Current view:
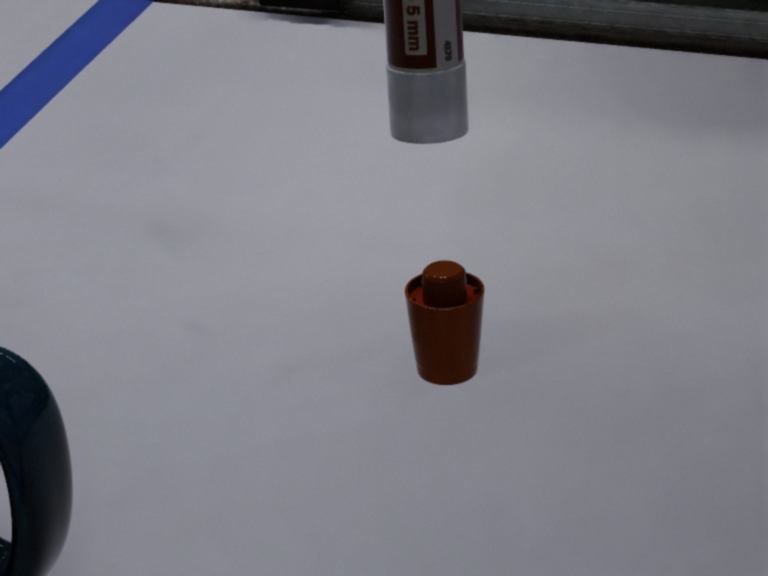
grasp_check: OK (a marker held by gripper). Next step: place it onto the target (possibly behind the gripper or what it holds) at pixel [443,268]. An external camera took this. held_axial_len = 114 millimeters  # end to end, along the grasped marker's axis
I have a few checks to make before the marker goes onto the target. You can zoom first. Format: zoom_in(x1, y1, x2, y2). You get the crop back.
zoom_in(260, 0, 660, 400)
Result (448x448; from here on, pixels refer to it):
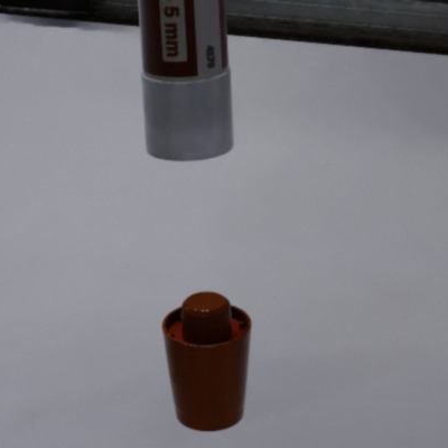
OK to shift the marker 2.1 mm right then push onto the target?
No. Tilt the marker's upper end 9 degrees toward the camera, pivoting on its lower end. Then make that move, and slide it straight on.
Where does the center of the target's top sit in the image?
[205, 301]
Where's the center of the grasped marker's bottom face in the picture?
[190, 148]
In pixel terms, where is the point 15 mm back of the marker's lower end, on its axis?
[185, 77]
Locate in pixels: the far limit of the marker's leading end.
[189, 135]
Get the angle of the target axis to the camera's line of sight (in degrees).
60
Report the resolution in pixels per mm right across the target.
4.8
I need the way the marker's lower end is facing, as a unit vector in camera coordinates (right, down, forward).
[0.06, 0.93, 0.36]
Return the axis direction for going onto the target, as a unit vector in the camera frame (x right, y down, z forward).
[0.04, 0.86, 0.50]
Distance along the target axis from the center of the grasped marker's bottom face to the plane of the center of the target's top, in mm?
36.1 mm
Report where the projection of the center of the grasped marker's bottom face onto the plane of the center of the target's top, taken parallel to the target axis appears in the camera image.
[196, 302]
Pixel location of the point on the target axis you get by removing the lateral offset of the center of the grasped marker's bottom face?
[200, 146]
